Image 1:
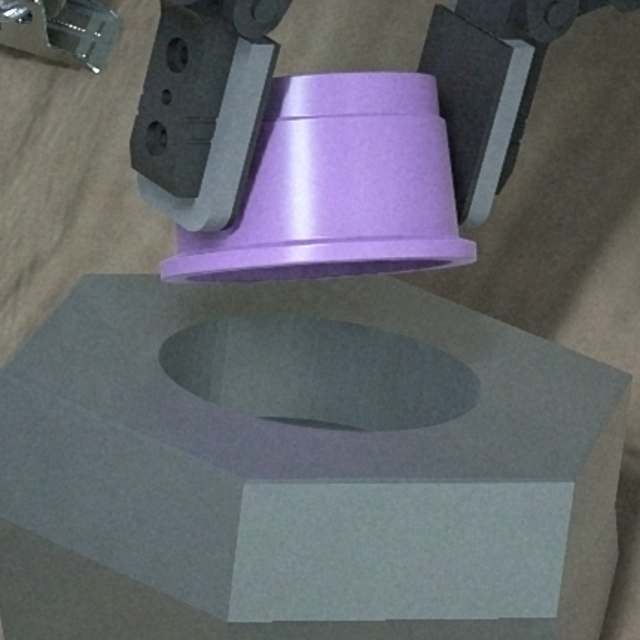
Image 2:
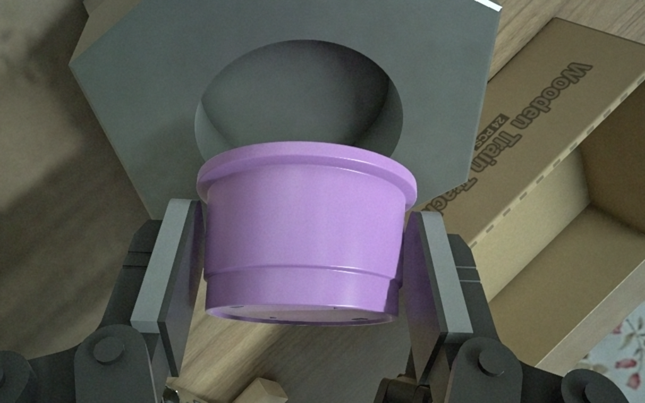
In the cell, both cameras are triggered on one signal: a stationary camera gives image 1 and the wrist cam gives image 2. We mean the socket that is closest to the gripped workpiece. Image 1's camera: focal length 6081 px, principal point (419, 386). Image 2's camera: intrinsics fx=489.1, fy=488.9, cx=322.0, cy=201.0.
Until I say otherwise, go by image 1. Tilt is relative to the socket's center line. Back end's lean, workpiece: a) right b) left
b
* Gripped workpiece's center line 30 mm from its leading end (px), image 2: (302, 300)
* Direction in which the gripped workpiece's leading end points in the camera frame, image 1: [0.06, 1.00, -0.03]

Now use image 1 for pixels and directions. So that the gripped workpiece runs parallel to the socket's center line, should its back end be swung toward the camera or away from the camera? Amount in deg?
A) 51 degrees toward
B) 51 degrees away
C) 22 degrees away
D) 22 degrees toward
D

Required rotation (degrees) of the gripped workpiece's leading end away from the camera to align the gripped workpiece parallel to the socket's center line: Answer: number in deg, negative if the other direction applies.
22

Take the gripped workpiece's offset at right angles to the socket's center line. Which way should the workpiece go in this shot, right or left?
It should go right.

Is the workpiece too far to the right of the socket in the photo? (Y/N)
N
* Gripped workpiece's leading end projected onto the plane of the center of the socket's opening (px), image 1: (307, 366)

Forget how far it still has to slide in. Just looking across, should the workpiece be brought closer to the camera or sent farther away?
closer

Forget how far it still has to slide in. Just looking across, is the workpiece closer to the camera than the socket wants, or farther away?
farther away
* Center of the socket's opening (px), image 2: (301, 134)
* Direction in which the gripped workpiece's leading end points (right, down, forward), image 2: [0.03, -0.94, 0.33]
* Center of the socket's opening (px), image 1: (320, 372)
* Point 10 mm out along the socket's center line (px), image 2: (303, 157)
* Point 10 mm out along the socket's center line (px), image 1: (326, 321)
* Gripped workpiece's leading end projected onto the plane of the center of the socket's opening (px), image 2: (302, 143)
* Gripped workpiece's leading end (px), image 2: (307, 188)
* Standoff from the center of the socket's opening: 18.7 mm
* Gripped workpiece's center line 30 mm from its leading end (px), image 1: (308, 107)
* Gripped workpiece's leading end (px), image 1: (319, 270)

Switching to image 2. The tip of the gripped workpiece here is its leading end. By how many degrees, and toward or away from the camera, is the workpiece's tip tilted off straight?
23 degrees, toward the camera.

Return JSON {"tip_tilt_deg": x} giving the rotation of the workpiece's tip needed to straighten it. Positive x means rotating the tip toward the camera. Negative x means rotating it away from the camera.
{"tip_tilt_deg": -23}
